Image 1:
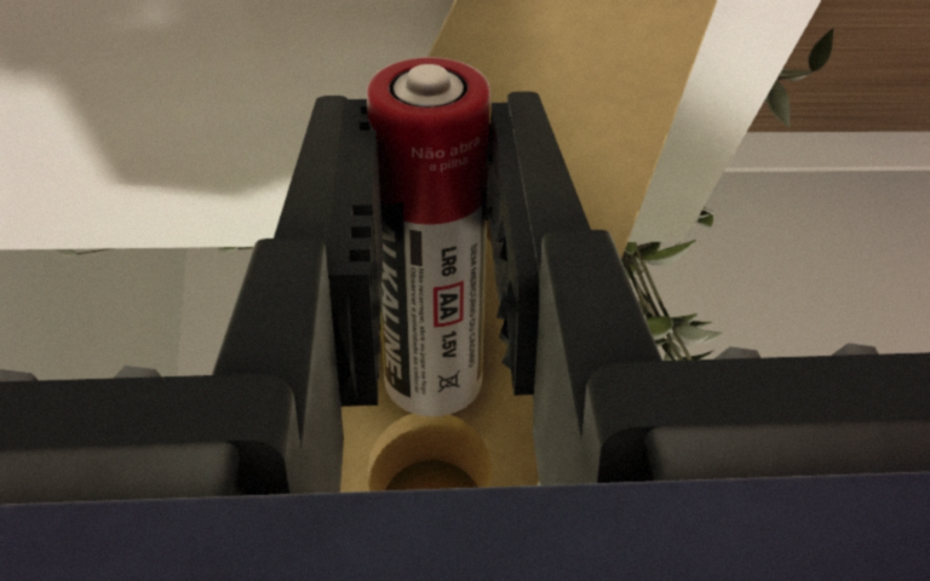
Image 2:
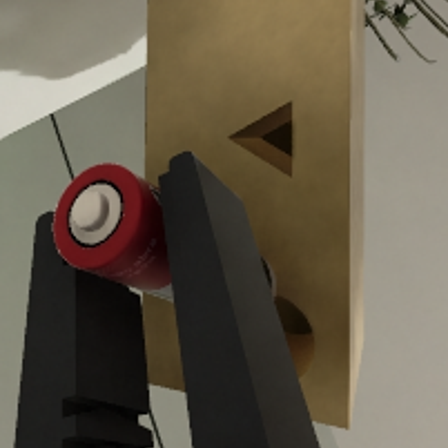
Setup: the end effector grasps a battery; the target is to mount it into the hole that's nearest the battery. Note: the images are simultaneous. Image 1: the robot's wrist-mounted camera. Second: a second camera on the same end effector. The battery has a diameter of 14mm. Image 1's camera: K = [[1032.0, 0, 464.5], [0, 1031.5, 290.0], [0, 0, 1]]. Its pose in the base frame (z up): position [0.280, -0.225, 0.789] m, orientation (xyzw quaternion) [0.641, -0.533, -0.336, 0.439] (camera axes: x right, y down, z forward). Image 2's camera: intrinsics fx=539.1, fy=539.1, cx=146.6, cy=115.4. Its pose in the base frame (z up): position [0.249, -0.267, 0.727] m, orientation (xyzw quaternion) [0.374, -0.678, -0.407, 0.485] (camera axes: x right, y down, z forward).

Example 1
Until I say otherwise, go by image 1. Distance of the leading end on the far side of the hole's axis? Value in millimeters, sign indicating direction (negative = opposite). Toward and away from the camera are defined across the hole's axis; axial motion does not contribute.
12

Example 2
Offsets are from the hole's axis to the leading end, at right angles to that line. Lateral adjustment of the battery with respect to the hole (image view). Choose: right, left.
Left

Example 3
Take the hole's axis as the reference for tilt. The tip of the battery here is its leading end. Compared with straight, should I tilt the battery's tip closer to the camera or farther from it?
Farther from the camera.
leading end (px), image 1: (433, 382)
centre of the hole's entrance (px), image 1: (429, 471)
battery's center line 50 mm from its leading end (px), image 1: (428, 77)
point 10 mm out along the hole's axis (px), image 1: (428, 454)
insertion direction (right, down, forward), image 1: [-0.02, 0.39, 0.92]
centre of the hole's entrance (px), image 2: (268, 338)
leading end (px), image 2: (243, 286)
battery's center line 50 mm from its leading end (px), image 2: (88, 210)
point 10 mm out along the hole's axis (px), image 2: (256, 357)
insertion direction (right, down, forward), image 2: [0.42, 0.04, 0.91]
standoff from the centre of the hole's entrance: 5 mm
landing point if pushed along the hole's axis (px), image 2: (249, 280)
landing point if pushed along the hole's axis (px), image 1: (433, 393)
